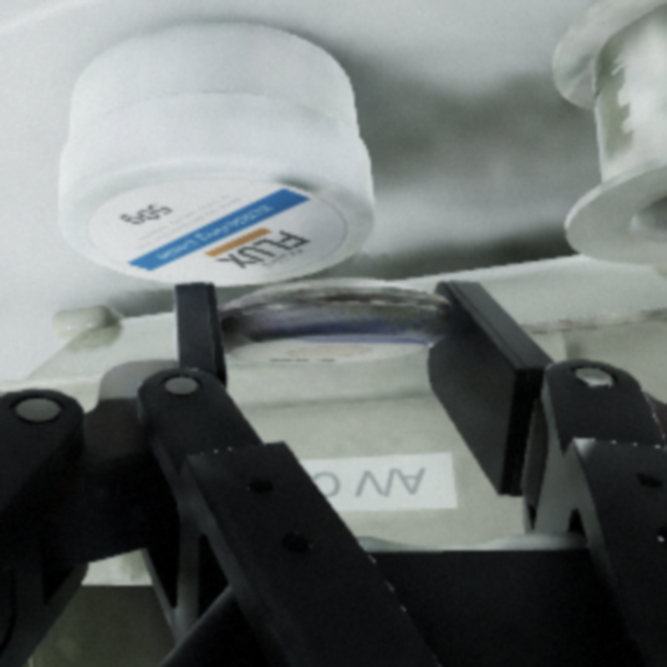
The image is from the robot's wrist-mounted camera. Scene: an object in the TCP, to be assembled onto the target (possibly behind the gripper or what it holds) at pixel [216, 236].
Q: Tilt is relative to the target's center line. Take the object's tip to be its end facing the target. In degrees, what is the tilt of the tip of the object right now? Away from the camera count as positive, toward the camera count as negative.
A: -9°

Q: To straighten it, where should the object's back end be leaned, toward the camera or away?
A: It should be leaned toward the camera.

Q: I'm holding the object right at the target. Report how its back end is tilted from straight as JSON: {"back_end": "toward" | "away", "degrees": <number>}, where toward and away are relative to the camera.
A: {"back_end": "away", "degrees": 9}

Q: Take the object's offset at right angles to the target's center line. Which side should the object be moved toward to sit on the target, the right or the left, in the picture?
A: left

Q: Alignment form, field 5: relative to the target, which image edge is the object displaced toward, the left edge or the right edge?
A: Right edge

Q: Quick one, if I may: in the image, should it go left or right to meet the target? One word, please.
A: left
